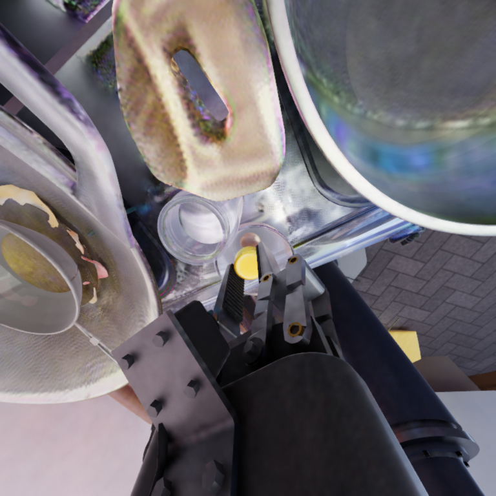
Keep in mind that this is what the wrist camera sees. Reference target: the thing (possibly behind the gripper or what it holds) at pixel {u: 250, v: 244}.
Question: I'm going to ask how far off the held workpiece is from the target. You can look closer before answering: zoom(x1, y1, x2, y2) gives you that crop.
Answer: zoom(210, 210, 310, 310)
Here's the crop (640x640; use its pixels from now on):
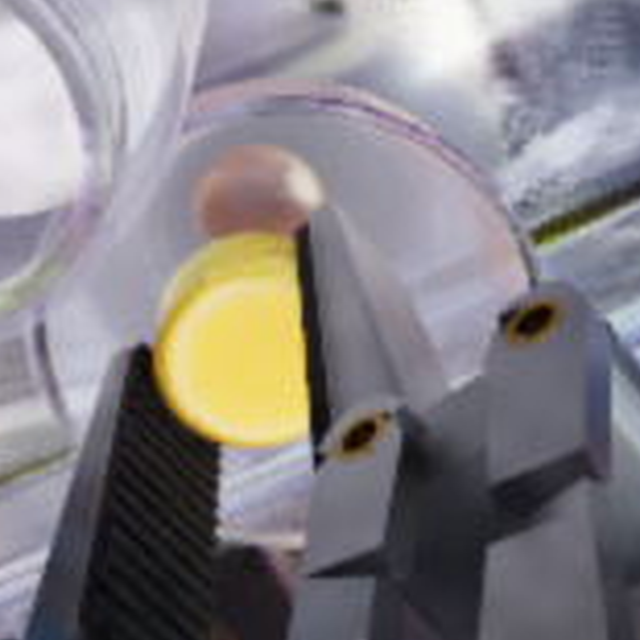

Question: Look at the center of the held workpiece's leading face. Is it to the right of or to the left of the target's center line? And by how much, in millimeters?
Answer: 1 mm right

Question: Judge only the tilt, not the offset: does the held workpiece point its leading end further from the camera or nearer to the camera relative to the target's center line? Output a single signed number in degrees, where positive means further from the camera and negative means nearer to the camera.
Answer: 1

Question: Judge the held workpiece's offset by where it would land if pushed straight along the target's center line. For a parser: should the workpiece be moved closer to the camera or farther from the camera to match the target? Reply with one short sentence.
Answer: It should be moved closer to the camera.

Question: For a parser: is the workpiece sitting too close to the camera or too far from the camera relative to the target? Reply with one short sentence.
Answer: It is too far from the camera.

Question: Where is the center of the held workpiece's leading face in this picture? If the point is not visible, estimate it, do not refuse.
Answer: (254, 319)

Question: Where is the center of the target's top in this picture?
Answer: (257, 223)

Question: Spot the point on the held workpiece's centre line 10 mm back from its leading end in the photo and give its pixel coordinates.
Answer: (256, 350)

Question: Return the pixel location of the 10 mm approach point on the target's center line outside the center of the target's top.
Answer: (255, 247)

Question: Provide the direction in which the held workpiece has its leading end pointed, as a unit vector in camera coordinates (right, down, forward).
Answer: [-0.03, -0.42, 0.91]

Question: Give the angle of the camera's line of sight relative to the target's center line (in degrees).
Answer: 25

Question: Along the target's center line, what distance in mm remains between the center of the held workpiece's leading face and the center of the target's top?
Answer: 29 mm

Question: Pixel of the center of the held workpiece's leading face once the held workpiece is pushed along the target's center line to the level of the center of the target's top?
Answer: (260, 242)
